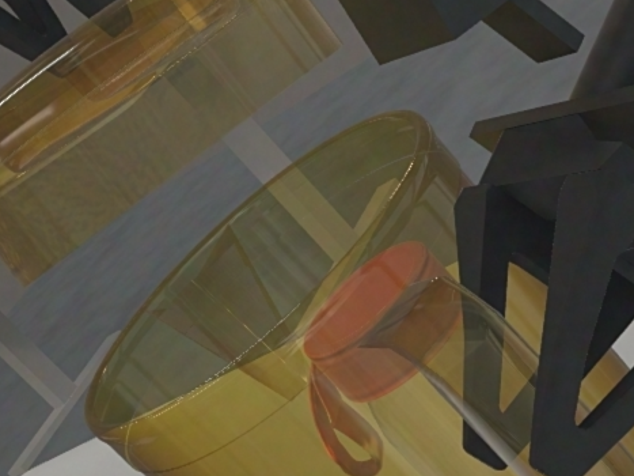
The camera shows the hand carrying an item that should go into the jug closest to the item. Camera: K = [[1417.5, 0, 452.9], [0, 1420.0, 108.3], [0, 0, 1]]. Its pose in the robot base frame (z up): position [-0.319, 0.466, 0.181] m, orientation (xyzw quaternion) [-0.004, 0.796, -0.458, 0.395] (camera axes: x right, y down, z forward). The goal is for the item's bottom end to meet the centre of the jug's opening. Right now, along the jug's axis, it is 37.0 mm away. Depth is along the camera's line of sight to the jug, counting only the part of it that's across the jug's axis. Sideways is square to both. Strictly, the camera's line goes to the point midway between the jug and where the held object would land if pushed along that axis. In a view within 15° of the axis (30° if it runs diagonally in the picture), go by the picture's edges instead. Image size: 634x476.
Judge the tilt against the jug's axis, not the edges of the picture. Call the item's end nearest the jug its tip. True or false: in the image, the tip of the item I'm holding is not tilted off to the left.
False
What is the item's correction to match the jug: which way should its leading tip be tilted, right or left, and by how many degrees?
Right, 5 degrees
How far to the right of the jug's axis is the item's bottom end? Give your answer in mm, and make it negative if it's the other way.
6
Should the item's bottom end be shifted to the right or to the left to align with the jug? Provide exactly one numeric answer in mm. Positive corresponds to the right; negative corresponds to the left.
-6
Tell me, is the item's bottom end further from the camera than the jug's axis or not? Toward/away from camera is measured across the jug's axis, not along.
yes
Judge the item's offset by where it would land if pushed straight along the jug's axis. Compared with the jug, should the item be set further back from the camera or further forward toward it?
Further forward
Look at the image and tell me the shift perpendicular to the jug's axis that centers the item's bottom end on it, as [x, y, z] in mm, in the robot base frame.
[-4.3, 11.4, 0.0]
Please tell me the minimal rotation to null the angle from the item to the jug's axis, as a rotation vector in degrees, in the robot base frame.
[-10, -4, 0]
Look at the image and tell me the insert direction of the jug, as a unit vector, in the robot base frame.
[0.00, 0.00, -1.00]
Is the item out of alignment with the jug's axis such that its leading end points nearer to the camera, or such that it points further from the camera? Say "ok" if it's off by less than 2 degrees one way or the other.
nearer
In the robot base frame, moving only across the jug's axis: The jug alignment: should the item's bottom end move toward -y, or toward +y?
+y
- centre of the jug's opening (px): [252, 259]
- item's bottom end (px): [187, 163]
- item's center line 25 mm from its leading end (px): [141, 104]
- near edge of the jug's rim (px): [294, 306]
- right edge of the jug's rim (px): [407, 114]
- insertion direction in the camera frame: [0.63, 0.73, 0.27]
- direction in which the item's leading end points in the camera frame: [0.60, 0.79, 0.09]
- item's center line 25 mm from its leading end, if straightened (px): [136, 109]
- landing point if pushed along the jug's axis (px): [260, 241]
